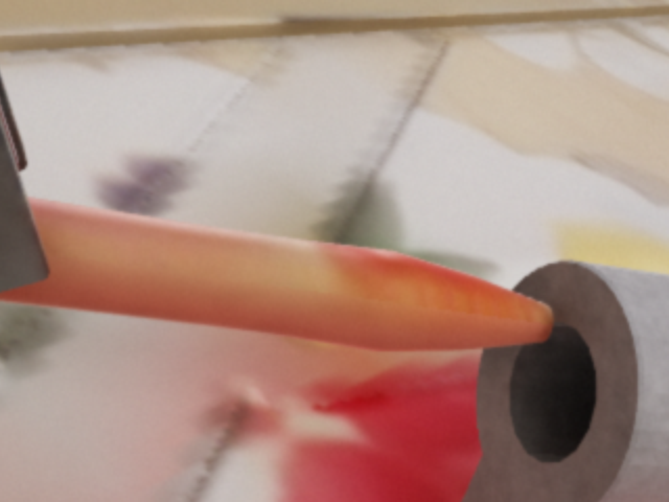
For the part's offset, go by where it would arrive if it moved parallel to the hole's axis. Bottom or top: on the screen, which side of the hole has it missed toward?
top
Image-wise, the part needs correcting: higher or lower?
Lower
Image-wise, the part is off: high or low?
High
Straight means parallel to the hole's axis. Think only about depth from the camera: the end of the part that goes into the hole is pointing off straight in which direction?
Toward the camera
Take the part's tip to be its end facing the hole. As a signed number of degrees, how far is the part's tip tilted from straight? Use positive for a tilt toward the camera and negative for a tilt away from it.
+3.9°
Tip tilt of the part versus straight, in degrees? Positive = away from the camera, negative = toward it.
-3.9°
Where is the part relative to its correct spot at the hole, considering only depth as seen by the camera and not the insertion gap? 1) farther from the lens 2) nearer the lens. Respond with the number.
1
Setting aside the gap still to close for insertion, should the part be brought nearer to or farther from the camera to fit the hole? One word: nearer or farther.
nearer
